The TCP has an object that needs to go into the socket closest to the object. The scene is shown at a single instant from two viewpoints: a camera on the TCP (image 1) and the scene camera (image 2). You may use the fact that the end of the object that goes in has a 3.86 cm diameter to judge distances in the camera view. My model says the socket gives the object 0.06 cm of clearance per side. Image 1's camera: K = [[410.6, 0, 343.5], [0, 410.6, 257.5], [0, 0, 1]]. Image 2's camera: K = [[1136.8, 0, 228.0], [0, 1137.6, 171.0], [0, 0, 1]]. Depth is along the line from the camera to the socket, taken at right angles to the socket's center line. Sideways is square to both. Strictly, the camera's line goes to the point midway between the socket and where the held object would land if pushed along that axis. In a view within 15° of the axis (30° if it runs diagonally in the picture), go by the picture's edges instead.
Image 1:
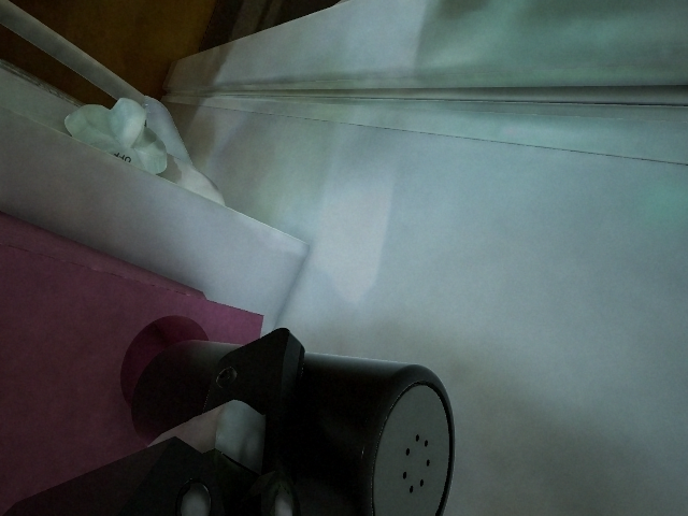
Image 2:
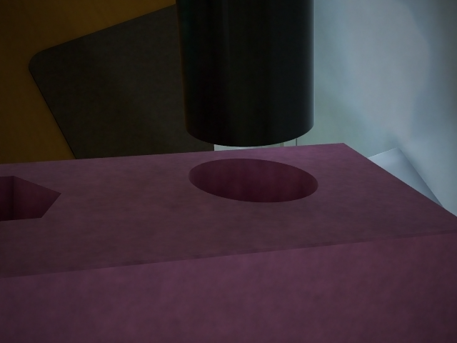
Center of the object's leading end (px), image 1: x=187, y=395
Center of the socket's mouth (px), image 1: x=170, y=366
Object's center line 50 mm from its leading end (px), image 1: x=285, y=424
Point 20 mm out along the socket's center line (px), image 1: x=205, y=372
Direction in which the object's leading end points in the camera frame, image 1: [-0.77, 0.05, 0.63]
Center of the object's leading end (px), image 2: x=249, y=123
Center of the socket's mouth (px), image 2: x=253, y=179
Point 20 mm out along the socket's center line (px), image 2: x=258, y=116
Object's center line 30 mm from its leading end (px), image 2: x=245, y=23
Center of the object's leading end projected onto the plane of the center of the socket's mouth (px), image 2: x=244, y=189
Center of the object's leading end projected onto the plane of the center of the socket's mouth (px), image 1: x=151, y=387
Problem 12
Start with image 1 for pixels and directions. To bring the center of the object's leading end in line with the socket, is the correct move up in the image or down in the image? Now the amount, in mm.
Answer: Up, 8.5 mm
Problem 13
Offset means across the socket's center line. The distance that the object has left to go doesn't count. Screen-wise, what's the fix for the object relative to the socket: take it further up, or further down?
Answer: Take it further up on the screen.
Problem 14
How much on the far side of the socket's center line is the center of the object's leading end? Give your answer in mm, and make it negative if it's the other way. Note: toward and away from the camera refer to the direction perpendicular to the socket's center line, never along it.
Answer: -5.4
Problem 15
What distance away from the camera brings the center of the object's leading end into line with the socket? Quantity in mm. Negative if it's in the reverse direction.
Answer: 5.4
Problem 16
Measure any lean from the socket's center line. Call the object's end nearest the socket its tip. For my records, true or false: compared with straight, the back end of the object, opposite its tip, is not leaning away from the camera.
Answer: True
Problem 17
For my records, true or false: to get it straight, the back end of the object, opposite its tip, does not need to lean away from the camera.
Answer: False
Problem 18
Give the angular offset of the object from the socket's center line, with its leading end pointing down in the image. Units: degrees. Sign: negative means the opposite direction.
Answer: -2
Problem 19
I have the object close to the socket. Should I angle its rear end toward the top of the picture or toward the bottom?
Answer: Top
